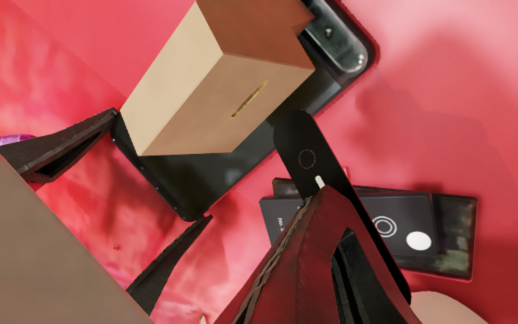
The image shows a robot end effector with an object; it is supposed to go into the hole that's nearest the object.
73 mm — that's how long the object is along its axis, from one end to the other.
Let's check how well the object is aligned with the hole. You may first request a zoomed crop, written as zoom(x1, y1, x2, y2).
zoom(180, 0, 400, 220)
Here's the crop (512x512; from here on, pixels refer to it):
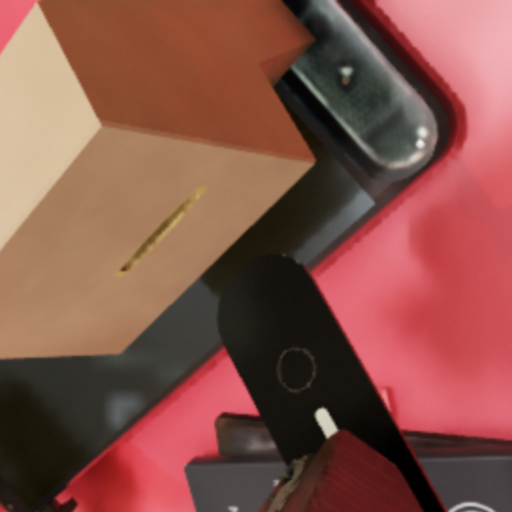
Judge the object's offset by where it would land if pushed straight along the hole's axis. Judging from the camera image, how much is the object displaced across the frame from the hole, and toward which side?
8.6 mm toward the right
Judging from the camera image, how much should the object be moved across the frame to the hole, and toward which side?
8.6 mm toward the left
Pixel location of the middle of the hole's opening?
[159, 233]
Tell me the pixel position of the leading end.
[243, 267]
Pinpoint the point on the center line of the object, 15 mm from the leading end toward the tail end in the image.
[290, 353]
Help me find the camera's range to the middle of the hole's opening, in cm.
15.9 cm
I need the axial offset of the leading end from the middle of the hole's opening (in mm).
11.2
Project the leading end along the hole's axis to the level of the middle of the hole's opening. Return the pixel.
[210, 207]
